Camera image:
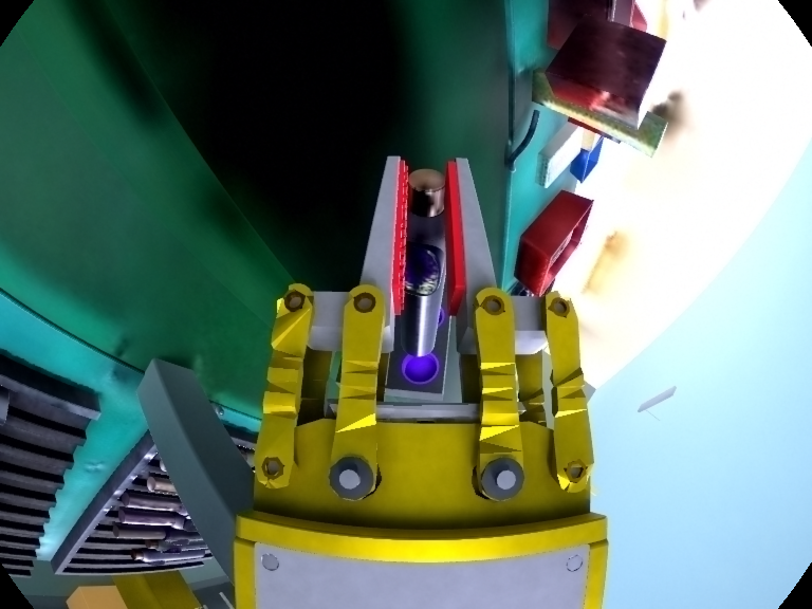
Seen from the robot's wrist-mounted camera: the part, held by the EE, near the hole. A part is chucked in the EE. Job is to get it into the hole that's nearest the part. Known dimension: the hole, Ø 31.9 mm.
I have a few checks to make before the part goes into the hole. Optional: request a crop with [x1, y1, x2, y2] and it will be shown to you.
[330, 230, 500, 400]
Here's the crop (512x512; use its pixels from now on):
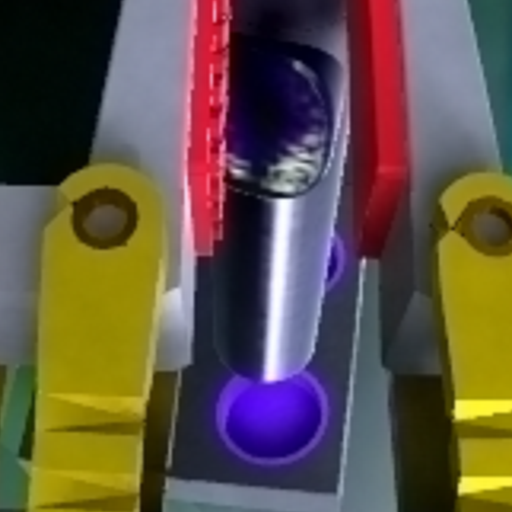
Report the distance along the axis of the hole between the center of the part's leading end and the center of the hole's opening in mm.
Hard to tell from this far: probably 60 to 93 mm. A closer look would settle it.
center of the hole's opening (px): (272, 412)
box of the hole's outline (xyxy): [222, 366, 322, 459]
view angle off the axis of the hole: 23°
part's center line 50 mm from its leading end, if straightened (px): (245, 231)
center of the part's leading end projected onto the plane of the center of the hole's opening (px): (280, 433)
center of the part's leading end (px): (264, 338)
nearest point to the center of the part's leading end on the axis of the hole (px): (254, 313)
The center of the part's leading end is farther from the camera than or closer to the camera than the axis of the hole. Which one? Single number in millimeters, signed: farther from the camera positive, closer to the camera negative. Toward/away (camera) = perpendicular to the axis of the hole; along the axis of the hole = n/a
-7.7
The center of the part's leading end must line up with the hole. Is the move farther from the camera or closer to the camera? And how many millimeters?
farther, 7.7 mm
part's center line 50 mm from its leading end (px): (270, 234)
